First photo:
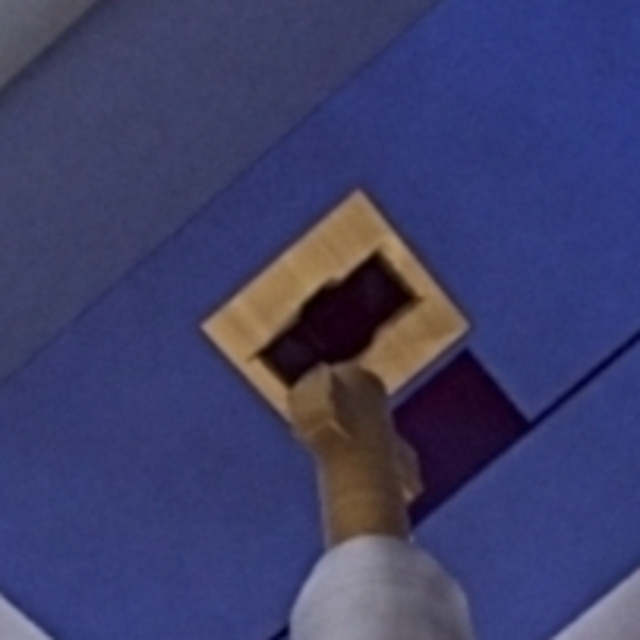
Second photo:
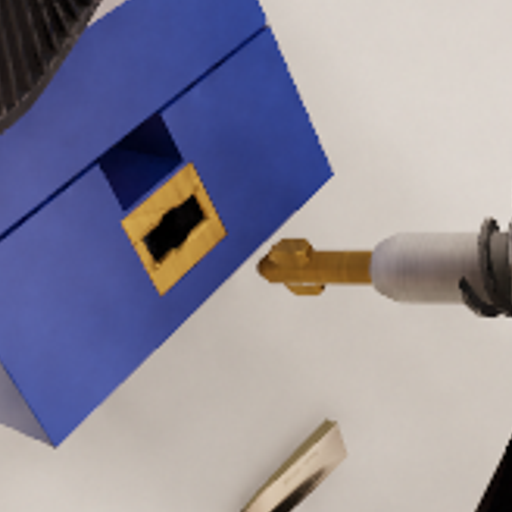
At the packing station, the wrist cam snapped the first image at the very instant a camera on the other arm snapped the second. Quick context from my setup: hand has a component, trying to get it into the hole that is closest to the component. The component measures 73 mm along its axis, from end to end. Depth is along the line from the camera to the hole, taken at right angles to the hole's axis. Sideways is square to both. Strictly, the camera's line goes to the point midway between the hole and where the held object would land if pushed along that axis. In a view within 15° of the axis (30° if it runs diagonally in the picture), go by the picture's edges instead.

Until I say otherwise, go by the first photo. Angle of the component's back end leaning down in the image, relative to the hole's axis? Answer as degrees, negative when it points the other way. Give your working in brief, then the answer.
Leading end at [345, 376]
30 mm back along its center line: [380, 632]
If it were straight, that would be at [489, 570]
The difference has a component of 54.5 px down in the image
At about 12.76 px/mm, that's 54.5 / 12.76 = 4.3 mm
Its back end leans asin(4.3 / 30) = 8° that way, so its leading end points up in the image
Answer: +8
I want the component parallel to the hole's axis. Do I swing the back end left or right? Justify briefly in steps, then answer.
Leading end at [345, 376]
30 mm back along its center line: [380, 632]
If it were straight, that would be at [489, 570]
The difference has a component of 101.1 px left
At about 14.36 px/mm, that's 101.1 / 14.36 = 7.0 mm
Its back end leans asin(7.0 / 30) = 13° that way, so its leading end points right
Answer: Right
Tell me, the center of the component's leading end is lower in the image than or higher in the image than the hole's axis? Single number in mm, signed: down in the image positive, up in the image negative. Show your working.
Leading end at [345, 376], hole at [339, 327]
Gap along the axis ≈ 18.0 mm
Pushed straight in, it lands at [278, 286]
Its miss has a component of 48.3 px up in the image
Scale that way ≈ 10.79 px/mm
Offset = 48.3 / 10.79 = 4.5 mm
Answer: -4.5
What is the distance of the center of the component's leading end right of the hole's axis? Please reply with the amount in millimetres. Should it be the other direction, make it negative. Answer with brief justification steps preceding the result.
Leading end at [345, 376], hole at [339, 327]
Gap along the axis ≈ 18.0 mm
Pushed straight in, it lands at [278, 286]
Its miss has a component of 61.0 px left
Scale that way ≈ 11.26 px/mm
Offset = 61.0 / 11.26 = 5.4 mm
Answer: -5.4
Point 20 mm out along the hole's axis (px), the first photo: [418, 430]
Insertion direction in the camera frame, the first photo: [-0.29, -0.52, 0.81]
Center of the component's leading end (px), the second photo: [260, 266]
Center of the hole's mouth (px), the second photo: [176, 228]
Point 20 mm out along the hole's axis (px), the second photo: [247, 245]
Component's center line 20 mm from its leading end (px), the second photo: [356, 267]
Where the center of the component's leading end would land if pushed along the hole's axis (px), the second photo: [196, 250]
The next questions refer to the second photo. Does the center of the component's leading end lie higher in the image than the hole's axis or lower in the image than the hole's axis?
Lower
